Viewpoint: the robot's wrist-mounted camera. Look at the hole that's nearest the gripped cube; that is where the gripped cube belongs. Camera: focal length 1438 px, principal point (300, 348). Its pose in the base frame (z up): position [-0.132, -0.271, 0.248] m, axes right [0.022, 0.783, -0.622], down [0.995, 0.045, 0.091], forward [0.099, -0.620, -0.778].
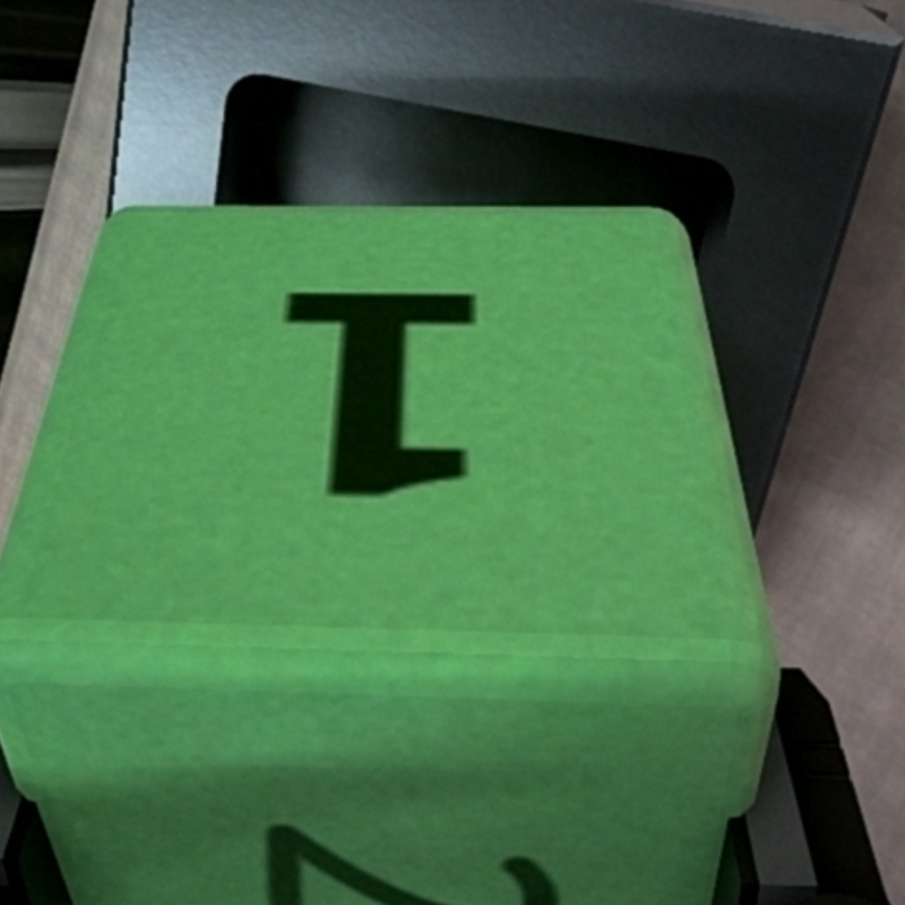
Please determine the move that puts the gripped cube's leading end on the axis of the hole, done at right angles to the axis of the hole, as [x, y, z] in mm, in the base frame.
[-0.8, 3.3, -1.4]

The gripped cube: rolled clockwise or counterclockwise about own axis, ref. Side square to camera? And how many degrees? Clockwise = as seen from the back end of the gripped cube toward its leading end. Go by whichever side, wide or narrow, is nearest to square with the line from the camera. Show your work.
Across its leading end, its midline runs from (142, 402) to (663, 411)
Square to the camera, that would run from (141, 396) to (662, 417)
So it's rolled about 2° counterclockwise
So: 2 degrees counterclockwise

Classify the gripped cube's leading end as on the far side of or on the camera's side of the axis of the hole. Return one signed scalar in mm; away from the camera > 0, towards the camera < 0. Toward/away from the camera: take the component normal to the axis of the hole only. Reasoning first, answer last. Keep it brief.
Leading end at (398, 406), hole at (440, 353)
Gap along the axis ≈ 19.7 mm
Pushed straight in, it lands at (416, 358)
Its miss has a component of 12.6 px away from the camera
Scale that way ≈ 6.16 px/mm
Offset = 12.6 / 6.16 = 2.0 mm
So: 2.0

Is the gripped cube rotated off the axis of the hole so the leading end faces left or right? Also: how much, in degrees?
12 degrees left

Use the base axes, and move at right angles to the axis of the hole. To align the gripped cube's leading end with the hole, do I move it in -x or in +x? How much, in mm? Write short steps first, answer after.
Move right ≈ 3.1 mm, along [0.34, 0.80, -0.49]
Move away from the camera ≈ -2.0 mm, along [0.91, -0.41, -0.05]
x: 3.1 × 0.34 + -2.0 × 0.91 = -0.8 mm
So: 0.8 mm -x

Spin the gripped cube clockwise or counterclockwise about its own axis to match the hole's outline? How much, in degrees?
9 degrees clockwise

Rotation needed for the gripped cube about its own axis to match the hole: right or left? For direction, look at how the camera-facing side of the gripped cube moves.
Right

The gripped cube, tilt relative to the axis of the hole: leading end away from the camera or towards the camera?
Towards

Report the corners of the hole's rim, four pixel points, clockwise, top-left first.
(230, 67), (756, 167), (633, 615), (173, 508)

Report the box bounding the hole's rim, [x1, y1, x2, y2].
[173, 67, 756, 615]

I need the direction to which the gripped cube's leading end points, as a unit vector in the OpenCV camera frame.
[0.08, -0.65, 0.75]

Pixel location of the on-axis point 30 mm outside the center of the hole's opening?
(415, 430)
